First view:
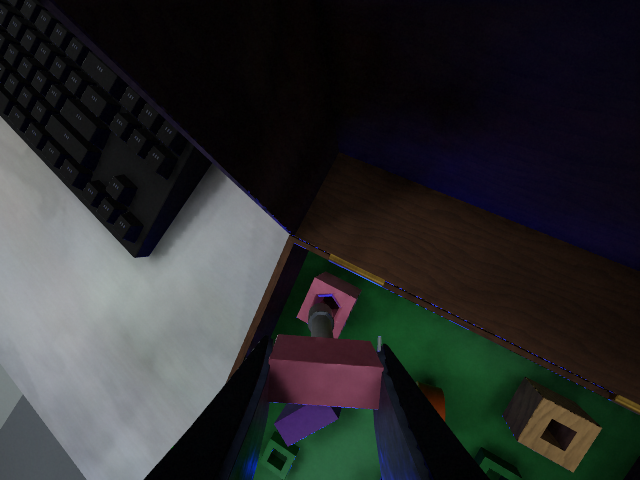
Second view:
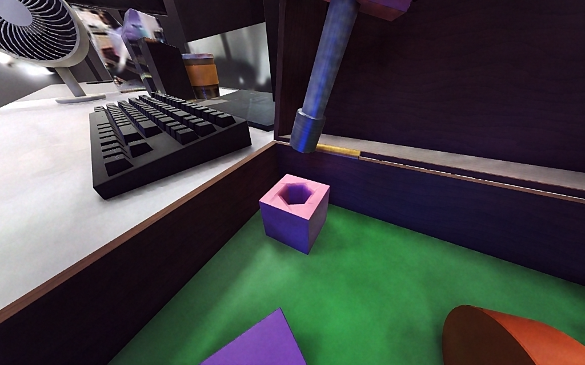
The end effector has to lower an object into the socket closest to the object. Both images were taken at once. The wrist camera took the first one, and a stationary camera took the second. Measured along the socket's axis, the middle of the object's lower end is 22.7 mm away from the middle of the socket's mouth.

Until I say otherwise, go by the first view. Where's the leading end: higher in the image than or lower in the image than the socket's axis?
higher
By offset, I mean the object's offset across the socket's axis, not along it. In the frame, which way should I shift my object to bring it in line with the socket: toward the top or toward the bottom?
bottom
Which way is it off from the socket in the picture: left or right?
Right
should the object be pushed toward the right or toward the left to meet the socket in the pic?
toward the left
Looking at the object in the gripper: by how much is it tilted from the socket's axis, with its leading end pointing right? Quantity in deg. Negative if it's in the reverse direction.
-16
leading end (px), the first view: [320, 314]
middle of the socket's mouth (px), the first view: [325, 308]
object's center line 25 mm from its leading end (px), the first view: [321, 333]
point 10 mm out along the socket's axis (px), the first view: [321, 313]
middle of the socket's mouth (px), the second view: [295, 192]
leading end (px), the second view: [302, 146]
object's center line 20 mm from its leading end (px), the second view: [317, 96]
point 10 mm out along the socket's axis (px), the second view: [295, 175]
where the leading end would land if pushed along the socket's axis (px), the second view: [302, 188]
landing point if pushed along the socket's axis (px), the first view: [331, 303]
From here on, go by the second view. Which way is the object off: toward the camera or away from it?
Away from the camera, 3.1 mm.
